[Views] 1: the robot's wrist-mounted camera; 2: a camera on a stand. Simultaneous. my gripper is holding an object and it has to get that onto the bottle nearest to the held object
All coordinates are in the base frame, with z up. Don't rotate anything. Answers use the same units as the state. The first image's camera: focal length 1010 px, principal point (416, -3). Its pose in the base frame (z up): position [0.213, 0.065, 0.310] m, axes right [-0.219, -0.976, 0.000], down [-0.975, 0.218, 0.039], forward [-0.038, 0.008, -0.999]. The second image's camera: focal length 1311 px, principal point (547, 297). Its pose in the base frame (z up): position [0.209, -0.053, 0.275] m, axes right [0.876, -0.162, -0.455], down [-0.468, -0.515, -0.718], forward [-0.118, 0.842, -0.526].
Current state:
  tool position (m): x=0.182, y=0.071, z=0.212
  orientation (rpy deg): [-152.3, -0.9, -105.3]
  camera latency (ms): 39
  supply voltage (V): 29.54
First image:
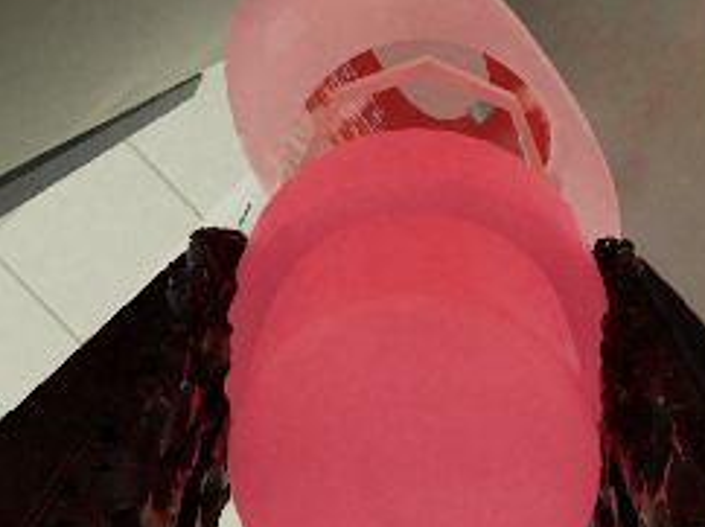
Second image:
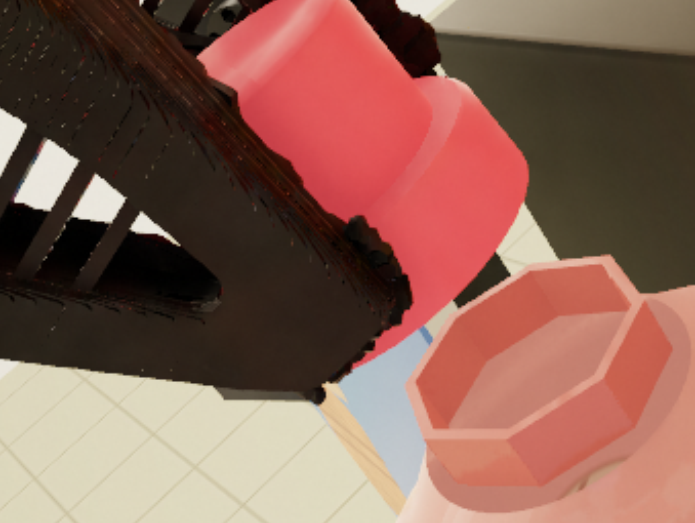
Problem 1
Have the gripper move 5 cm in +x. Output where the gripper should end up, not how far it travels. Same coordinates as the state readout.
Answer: x=0.232, y=0.071, z=0.212

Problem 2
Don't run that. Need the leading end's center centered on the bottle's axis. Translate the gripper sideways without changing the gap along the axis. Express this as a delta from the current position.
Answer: x=0.007, y=-0.002, z=0.000
